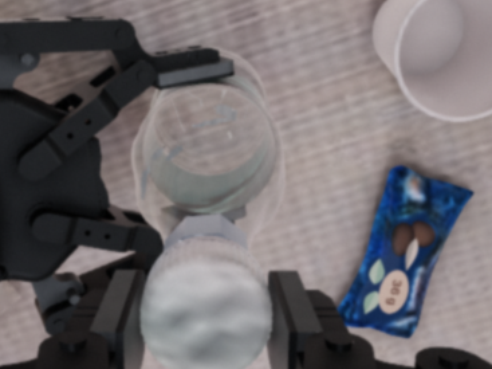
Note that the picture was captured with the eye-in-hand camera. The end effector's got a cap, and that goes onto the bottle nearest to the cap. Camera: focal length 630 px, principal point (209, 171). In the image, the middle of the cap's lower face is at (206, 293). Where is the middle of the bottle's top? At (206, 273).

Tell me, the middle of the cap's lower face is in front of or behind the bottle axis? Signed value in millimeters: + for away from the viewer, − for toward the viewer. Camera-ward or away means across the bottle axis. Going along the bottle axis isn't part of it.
-2.2

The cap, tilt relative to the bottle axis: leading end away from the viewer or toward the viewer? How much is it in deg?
away, 8.3°

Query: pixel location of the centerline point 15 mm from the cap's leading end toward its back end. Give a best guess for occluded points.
(206, 318)

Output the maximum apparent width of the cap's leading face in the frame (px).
121 px

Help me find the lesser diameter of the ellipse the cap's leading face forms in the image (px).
114 px

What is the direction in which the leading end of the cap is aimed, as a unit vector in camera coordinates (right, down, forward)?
[0.00, -0.19, 0.98]
